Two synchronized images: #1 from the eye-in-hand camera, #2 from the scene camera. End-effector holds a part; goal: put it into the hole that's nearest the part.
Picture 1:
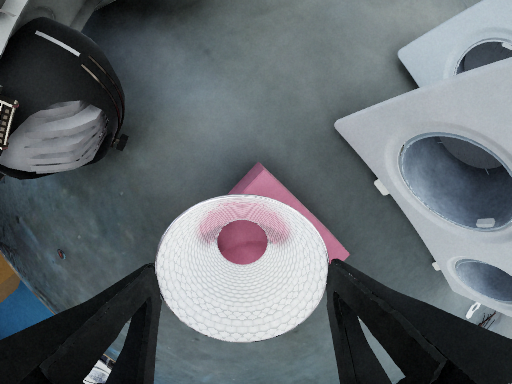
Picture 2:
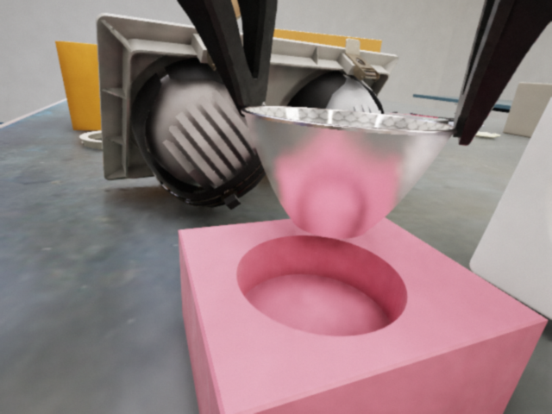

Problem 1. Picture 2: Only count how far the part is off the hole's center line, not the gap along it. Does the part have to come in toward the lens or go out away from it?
in

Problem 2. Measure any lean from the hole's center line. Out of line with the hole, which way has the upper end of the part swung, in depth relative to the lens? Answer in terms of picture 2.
Away from the lens

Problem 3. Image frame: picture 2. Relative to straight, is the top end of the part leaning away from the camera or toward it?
It leans 2 degrees away from the camera.

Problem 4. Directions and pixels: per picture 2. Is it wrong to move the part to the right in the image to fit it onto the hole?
Yes

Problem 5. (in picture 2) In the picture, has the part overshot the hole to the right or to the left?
It has overshot to the right.
